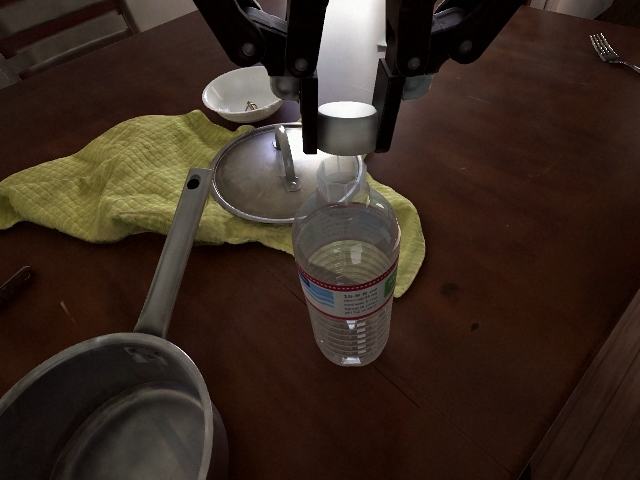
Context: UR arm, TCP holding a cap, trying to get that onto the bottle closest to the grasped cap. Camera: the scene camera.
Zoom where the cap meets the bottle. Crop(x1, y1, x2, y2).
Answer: crop(290, 80, 430, 220)
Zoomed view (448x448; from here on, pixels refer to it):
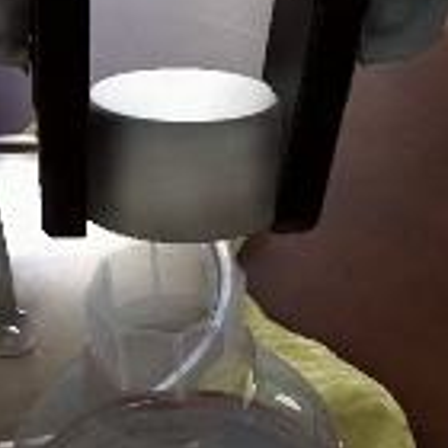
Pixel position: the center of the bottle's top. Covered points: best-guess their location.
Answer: [164, 285]
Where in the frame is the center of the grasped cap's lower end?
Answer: [179, 206]
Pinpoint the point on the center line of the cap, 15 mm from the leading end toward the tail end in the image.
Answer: [183, 105]
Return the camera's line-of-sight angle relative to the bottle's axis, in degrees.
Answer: 50°
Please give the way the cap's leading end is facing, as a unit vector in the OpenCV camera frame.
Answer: [0.00, 0.82, 0.57]
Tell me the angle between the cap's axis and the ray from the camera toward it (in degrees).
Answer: 70°
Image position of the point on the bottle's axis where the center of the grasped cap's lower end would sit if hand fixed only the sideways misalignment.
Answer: [161, 242]
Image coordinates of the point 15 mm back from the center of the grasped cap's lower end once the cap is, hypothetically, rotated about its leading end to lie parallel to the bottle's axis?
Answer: [175, 119]
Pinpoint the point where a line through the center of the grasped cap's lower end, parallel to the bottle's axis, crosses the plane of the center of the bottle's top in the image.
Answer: [181, 250]
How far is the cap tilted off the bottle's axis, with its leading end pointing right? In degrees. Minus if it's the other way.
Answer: -5
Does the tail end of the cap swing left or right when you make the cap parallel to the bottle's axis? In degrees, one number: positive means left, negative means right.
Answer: 5
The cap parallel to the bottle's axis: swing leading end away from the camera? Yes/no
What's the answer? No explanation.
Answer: Yes
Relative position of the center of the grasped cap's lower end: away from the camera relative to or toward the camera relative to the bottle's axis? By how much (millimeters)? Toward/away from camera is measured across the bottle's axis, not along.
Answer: Away, 8.2 mm
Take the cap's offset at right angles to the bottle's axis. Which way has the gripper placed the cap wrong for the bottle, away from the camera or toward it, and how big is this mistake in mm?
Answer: Away from the camera, 8.2 mm.
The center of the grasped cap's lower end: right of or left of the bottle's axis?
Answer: Right
